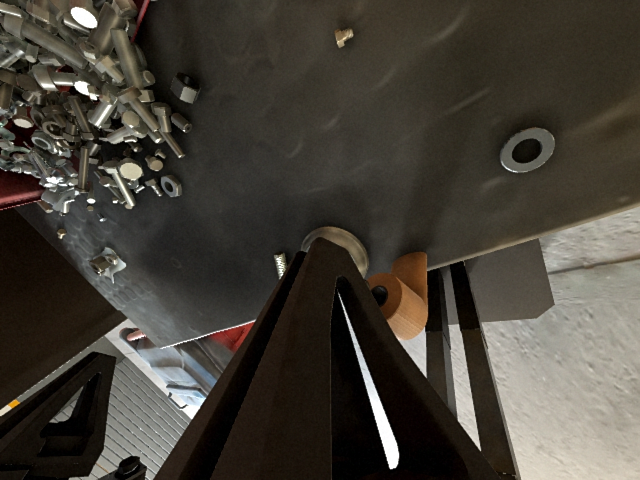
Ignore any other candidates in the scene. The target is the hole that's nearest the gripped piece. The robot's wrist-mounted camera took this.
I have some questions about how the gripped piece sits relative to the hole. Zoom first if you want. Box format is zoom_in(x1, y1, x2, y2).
zoom_in(310, 240, 410, 340)
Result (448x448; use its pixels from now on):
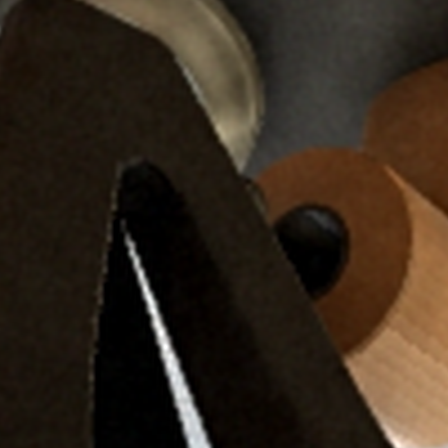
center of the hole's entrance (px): (302, 253)
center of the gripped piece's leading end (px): (248, 218)
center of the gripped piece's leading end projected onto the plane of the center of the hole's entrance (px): (304, 257)
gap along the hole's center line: 8.9 mm
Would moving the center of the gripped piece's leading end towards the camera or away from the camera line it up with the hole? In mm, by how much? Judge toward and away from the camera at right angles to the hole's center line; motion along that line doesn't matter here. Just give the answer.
away, 0.5 mm
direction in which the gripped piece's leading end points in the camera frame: [0.77, 0.50, 0.39]
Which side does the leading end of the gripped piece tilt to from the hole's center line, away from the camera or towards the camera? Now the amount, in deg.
towards, 7°
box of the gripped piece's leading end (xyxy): [223, 187, 273, 249]
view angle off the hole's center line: 41°
